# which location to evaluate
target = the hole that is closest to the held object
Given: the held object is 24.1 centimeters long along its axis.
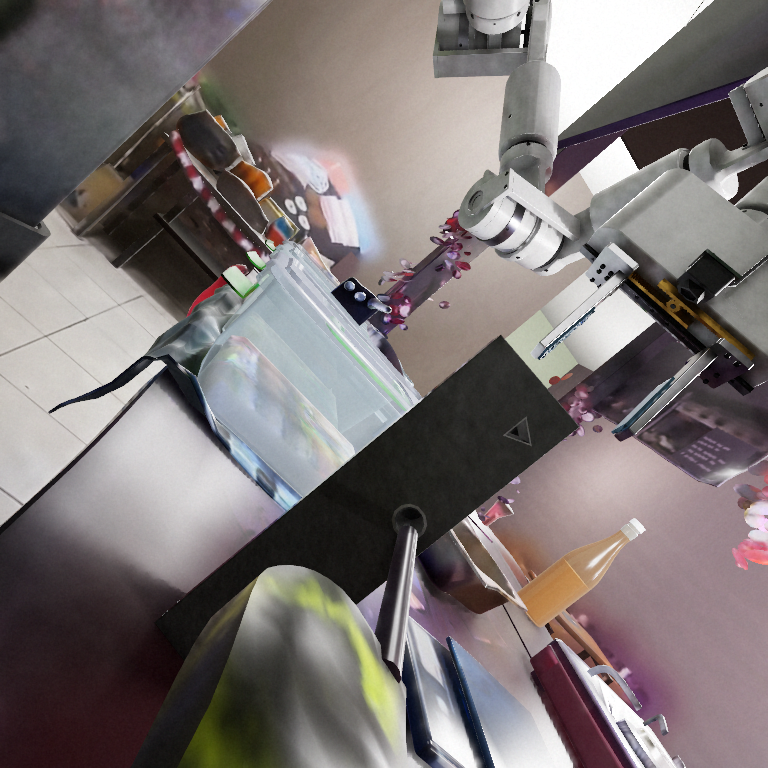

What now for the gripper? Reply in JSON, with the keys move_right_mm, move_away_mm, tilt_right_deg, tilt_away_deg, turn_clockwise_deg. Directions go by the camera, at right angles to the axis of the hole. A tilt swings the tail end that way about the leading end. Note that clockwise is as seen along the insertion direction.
{"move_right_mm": -0.1, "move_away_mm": -4.9, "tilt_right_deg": -1, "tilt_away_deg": -3, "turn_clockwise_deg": 0}
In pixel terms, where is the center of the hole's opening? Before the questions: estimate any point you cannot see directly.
(409, 522)
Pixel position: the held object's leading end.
(407, 534)
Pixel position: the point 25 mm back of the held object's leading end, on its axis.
(404, 560)
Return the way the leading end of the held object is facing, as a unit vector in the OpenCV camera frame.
[0.09, -0.06, 0.99]
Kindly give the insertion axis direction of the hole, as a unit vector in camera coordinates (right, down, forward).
[0.09, -0.02, 1.00]
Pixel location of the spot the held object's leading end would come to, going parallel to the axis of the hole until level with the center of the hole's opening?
(407, 533)
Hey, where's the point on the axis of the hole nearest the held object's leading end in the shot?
(409, 522)
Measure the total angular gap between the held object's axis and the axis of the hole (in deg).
3°
